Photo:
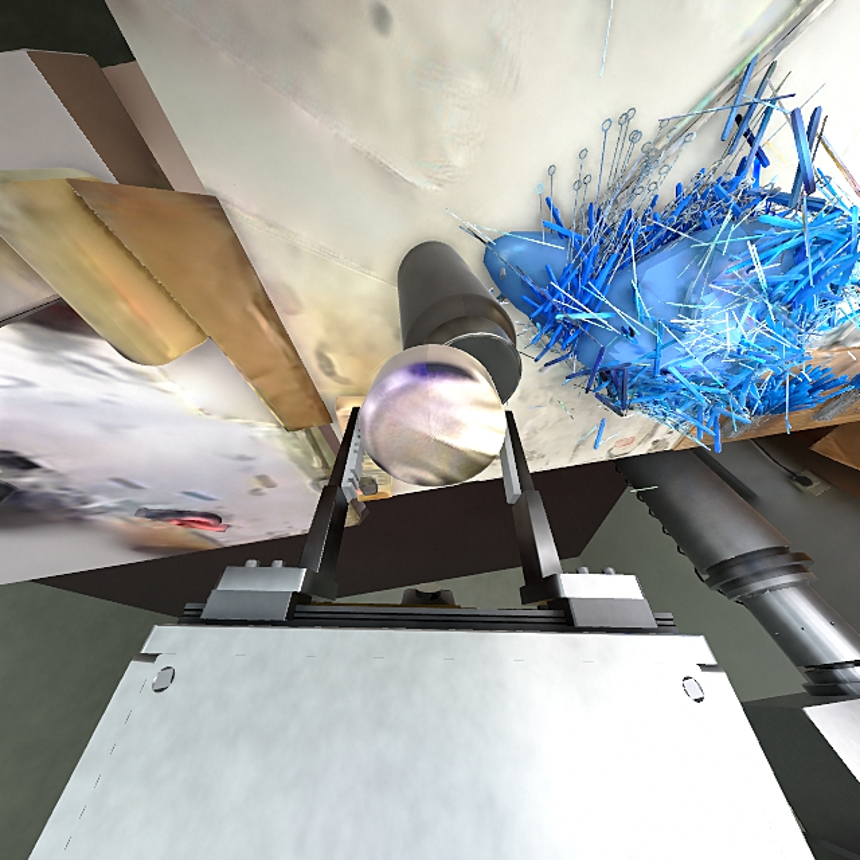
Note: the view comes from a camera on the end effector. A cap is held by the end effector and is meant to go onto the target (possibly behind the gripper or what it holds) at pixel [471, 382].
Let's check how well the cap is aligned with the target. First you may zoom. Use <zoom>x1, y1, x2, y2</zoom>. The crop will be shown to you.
<zoom>260, 240, 610, 590</zoom>
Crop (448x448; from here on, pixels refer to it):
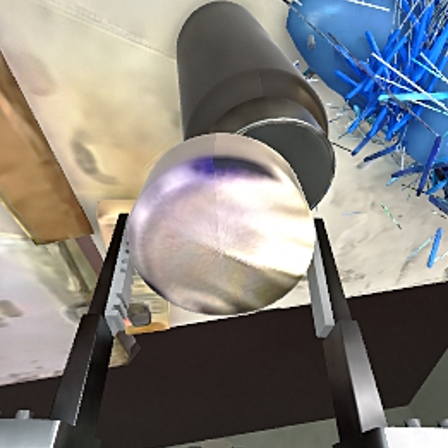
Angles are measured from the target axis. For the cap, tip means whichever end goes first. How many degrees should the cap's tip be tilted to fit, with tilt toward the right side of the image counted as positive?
-5°
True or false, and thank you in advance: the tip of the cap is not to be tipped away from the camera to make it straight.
True
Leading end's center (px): (221, 214)
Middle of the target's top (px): (270, 182)
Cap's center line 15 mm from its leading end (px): (220, 233)
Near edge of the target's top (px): (257, 120)
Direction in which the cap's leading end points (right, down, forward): [0.03, -0.57, 0.82]
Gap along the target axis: 13.1 mm
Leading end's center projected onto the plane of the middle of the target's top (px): (218, 195)
